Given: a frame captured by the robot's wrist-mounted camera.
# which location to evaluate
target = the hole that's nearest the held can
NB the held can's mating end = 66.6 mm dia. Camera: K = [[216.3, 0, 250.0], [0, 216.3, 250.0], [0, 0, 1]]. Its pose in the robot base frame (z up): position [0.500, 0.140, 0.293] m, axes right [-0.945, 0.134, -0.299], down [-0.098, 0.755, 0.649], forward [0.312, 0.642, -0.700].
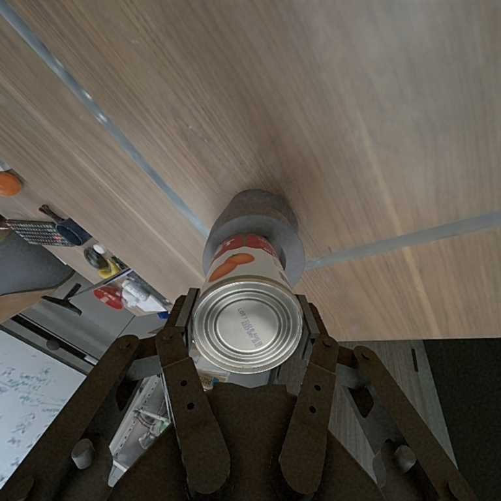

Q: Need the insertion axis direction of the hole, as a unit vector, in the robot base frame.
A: [0.37, 0.25, -0.90]

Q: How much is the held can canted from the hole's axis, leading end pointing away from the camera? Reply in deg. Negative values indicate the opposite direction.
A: 6.6

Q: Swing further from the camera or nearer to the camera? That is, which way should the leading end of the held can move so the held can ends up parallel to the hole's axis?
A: Nearer

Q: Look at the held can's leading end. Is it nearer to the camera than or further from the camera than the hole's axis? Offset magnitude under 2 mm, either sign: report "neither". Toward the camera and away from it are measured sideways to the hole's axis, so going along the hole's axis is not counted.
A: Nearer

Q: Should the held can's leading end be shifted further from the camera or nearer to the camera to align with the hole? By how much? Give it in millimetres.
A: Further, 5 mm

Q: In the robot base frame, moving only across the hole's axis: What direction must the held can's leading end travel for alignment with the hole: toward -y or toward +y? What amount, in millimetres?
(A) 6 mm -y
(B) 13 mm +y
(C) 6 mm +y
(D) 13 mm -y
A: C

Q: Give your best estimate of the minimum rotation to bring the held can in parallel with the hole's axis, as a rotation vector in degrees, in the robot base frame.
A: [-6, 0, -2]

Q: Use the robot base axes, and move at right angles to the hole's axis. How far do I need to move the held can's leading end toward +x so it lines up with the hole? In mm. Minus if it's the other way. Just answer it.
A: -8
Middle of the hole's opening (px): [254, 264]
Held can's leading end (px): [245, 263]
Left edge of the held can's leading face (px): [213, 266]
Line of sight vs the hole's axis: 29.7 degrees
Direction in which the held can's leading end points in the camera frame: [-0.03, -0.33, 0.94]
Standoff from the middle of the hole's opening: 5 mm
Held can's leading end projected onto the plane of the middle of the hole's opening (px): [245, 261]
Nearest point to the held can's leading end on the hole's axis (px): [254, 267]
